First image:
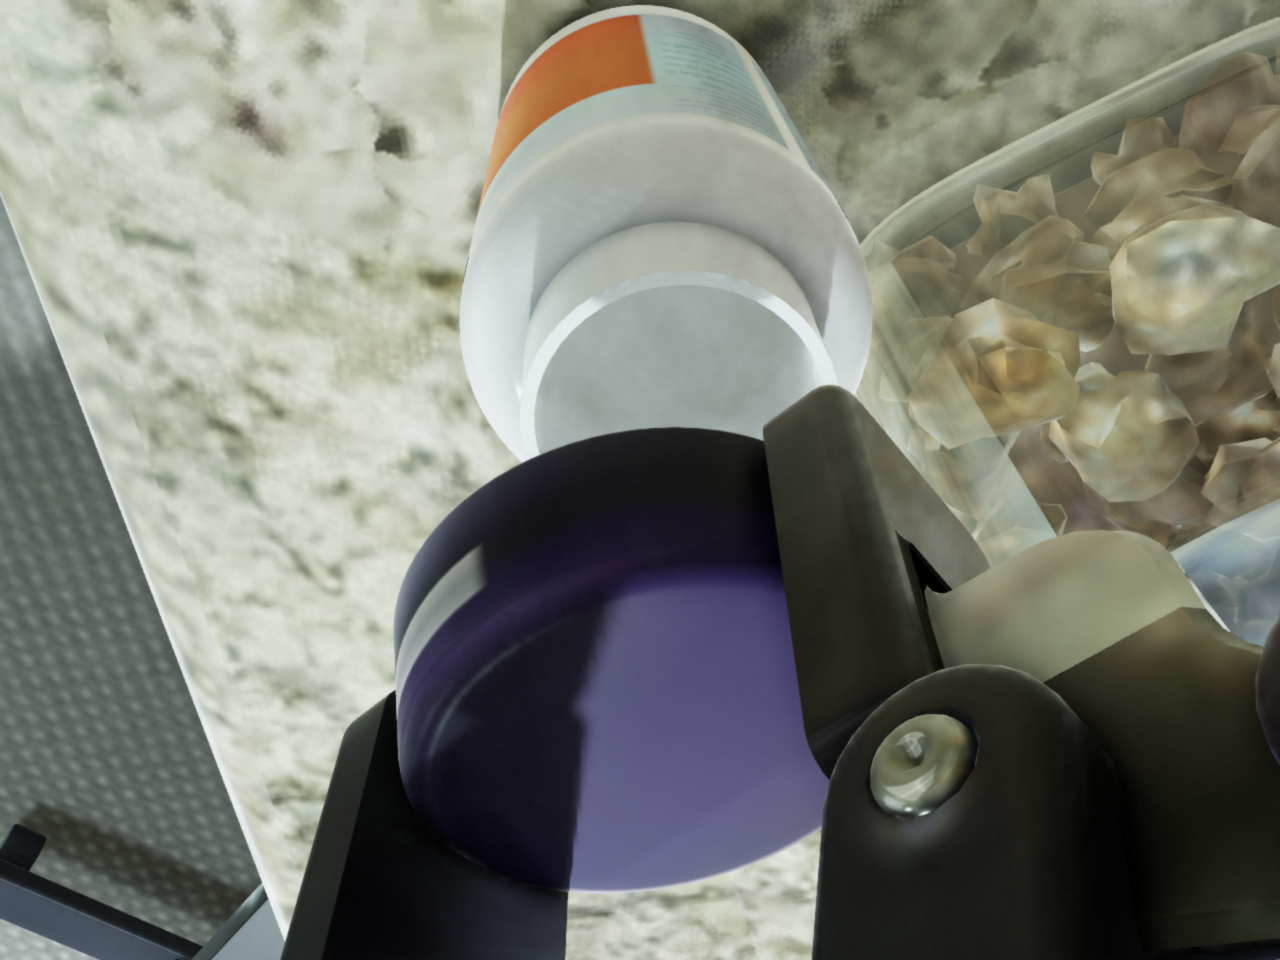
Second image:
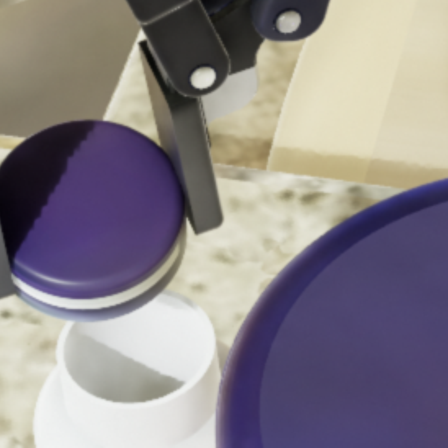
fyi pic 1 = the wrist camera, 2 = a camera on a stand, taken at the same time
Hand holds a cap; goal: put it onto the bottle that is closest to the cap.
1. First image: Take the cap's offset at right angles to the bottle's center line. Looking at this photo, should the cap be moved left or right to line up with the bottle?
It should be moved right.

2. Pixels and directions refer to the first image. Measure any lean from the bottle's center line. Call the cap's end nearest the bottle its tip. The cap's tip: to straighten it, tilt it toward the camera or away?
Away, by 12°.

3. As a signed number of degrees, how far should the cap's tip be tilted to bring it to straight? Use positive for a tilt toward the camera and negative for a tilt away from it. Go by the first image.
-12°

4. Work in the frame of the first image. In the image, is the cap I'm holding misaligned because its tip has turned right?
No

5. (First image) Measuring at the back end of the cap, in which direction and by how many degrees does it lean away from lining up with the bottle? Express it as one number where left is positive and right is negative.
-7°
